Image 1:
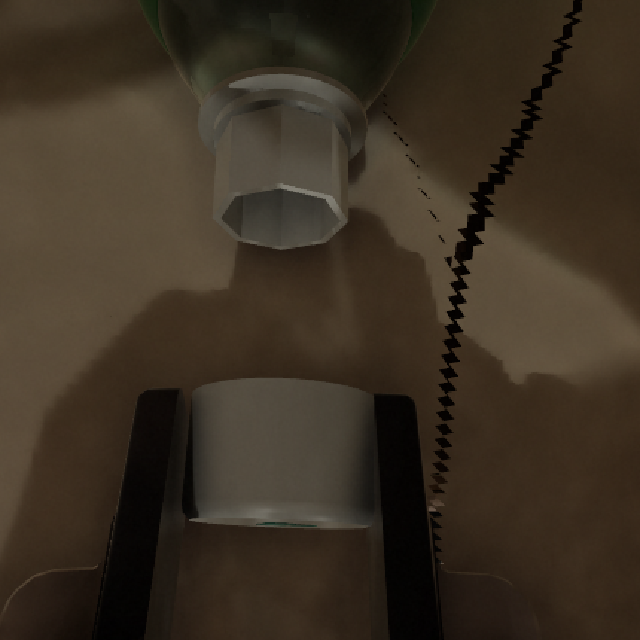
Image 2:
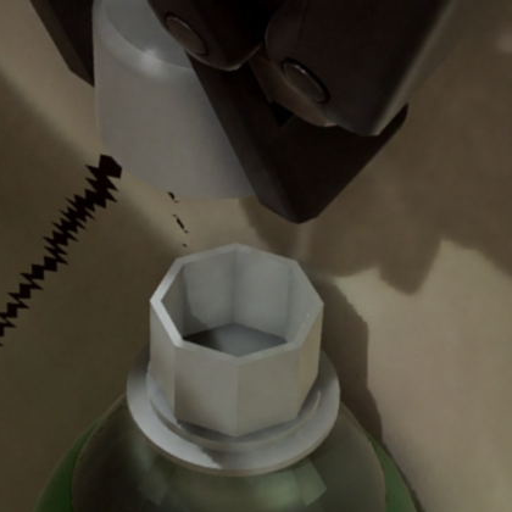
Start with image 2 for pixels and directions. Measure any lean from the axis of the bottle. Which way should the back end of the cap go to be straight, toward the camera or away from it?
Away from the camera, by 2°.
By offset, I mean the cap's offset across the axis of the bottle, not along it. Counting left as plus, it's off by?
4.1 mm
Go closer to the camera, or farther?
Farther.
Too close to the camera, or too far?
Too close.
